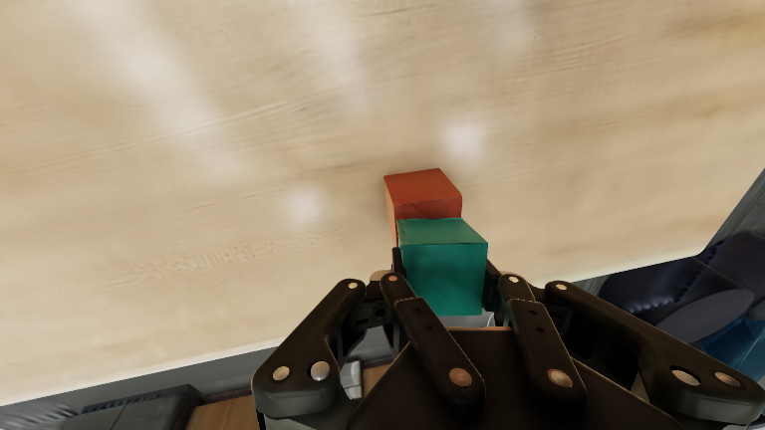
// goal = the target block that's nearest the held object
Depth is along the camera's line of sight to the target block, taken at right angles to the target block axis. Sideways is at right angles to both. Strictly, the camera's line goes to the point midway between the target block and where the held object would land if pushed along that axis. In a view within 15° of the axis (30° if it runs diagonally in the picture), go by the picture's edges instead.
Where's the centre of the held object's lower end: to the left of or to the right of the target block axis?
Left
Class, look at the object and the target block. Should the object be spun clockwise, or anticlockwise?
anticlockwise
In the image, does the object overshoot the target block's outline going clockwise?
Yes.
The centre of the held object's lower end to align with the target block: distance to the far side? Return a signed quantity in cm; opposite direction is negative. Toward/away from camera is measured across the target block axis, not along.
-0.5
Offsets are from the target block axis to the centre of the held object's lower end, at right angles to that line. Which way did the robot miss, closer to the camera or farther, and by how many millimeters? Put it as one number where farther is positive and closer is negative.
+5 mm
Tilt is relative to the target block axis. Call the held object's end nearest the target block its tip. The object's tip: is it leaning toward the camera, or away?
away
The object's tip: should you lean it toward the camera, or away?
toward
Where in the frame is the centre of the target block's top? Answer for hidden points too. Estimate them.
(428,229)
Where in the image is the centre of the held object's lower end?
(429,248)
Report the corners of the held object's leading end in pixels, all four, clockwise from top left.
(396,218), (462,216), (459,276), (397,277)
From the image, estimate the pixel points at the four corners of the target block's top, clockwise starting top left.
(393,205), (463,194), (458,249), (397,259)
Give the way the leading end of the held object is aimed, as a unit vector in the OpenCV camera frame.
[0.01, -0.26, 0.96]
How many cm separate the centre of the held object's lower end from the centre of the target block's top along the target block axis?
1.4 cm
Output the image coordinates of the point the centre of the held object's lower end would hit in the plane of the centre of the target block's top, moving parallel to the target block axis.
(423,236)
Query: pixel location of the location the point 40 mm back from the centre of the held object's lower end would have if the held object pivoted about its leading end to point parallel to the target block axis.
(448,293)
